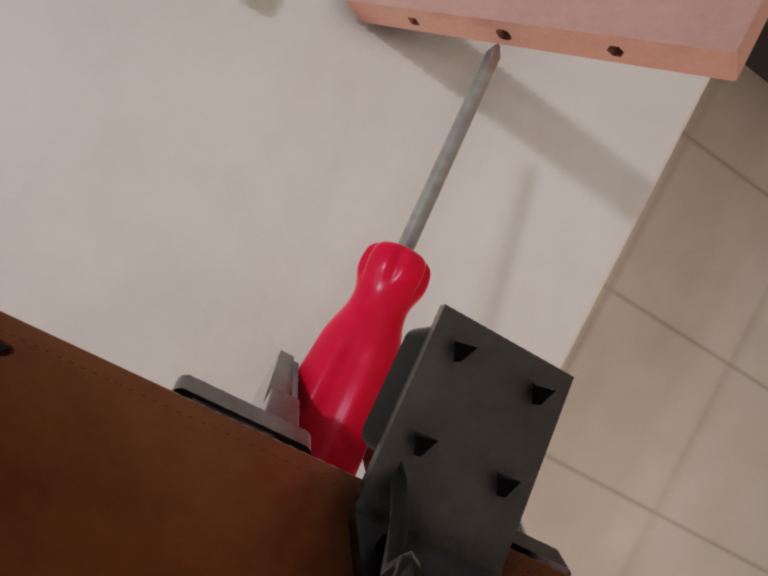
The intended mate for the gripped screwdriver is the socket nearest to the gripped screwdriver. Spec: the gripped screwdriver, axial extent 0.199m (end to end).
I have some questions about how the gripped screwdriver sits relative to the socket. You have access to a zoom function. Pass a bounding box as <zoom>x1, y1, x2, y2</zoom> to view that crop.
<zoom>430, 10, 550, 130</zoom>
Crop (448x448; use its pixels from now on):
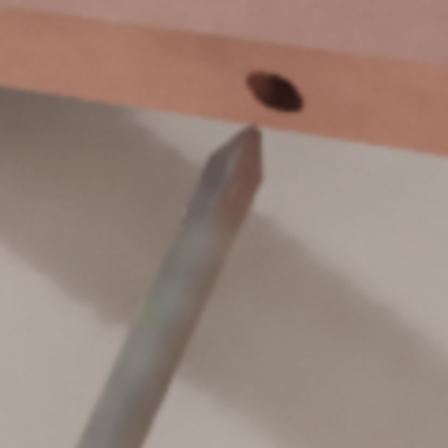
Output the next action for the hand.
Tilt the gripped screwdriver's back end 3° left and 15° to the far side, pivoting on its leading end. Shift the gripped screwdriver 2.0 mm to the far side. Then slide it straight in.
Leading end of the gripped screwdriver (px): (253, 129)
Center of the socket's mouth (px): (274, 92)
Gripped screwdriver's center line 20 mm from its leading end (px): (183, 282)
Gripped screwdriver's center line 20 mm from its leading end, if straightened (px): (162, 302)
